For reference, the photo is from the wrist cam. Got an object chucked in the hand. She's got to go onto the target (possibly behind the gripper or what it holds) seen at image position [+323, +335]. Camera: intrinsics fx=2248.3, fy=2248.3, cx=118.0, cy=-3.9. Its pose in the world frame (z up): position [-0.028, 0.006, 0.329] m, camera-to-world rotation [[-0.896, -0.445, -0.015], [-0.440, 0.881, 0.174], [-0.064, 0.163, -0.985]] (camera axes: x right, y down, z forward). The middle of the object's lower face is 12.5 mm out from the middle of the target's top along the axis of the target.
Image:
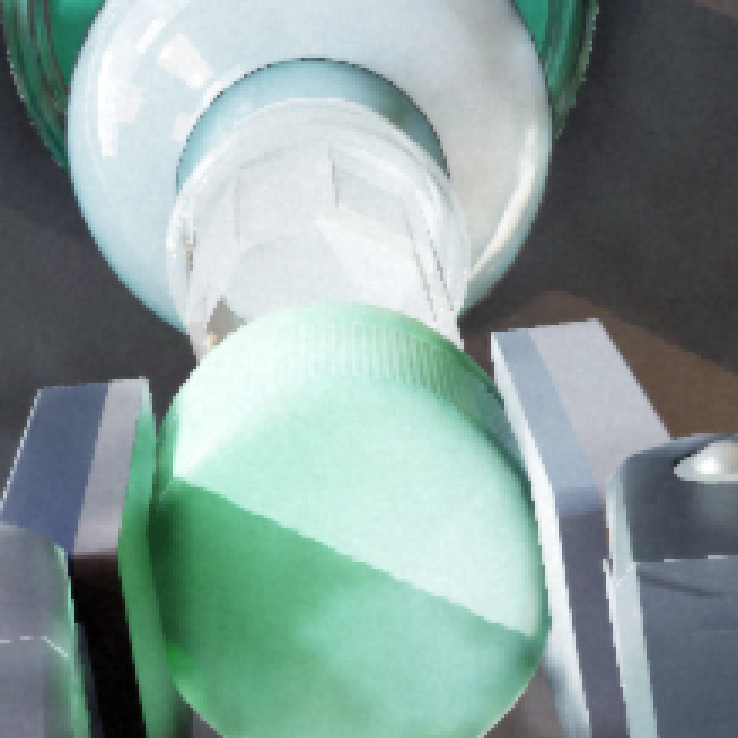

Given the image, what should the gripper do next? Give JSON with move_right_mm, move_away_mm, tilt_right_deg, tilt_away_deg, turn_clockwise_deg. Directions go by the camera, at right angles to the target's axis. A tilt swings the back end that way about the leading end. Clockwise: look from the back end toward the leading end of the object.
{"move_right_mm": -0.2, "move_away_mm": -6.1, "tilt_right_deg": 0, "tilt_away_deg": 5, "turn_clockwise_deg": 0}
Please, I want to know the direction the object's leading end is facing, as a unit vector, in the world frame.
[-0.04, 0.07, -1.00]
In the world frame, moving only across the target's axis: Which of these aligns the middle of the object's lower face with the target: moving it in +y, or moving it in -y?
-y
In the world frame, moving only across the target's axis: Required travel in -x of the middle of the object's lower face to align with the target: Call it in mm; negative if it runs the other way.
-3
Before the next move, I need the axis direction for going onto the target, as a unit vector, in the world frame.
[0.00, 0.00, -1.00]
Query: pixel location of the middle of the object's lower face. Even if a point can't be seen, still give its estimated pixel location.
(338, 475)
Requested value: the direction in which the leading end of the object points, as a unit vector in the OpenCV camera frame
[0.07, -0.08, 0.99]
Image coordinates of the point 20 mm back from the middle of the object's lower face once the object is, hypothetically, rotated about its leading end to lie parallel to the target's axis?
(348, 598)
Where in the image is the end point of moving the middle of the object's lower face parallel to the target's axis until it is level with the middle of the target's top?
(332, 413)
